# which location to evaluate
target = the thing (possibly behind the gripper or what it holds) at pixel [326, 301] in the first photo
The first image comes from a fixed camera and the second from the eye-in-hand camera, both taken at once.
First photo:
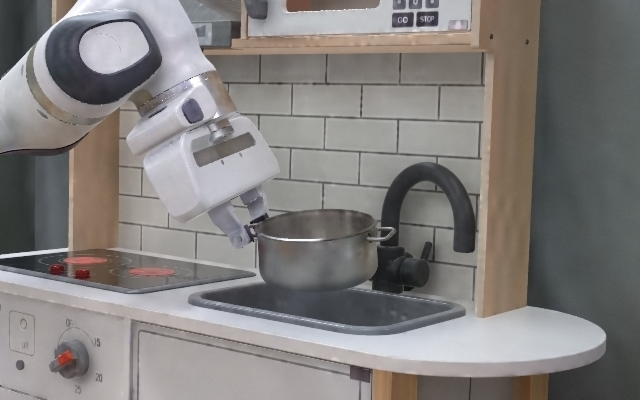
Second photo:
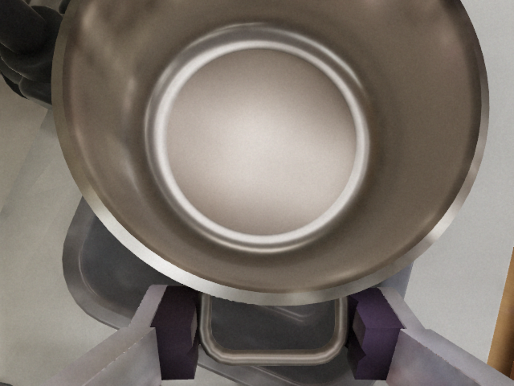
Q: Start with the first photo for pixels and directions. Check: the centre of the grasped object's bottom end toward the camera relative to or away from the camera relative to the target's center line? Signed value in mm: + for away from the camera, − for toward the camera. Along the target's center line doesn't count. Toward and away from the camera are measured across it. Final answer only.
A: 1
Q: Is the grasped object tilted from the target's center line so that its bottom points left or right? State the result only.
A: right
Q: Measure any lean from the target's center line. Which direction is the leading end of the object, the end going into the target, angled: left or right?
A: right
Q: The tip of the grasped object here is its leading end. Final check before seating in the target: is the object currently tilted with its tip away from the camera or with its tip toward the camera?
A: It is tilted with its tip 9° away from the camera.
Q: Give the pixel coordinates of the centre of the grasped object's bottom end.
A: (319, 277)
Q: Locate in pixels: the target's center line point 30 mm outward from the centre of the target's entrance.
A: (327, 271)
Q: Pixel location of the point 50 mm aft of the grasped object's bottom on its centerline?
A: (316, 229)
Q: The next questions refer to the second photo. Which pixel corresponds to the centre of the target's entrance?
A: (264, 140)
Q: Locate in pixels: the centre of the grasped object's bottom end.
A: (263, 139)
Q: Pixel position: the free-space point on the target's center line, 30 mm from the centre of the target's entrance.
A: (259, 117)
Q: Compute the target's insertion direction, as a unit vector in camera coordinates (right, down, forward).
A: [0.10, 0.16, 0.98]
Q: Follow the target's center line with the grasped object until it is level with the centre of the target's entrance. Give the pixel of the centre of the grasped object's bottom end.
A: (266, 153)
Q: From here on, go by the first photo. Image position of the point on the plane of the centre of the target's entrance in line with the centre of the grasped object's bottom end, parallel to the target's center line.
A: (318, 300)
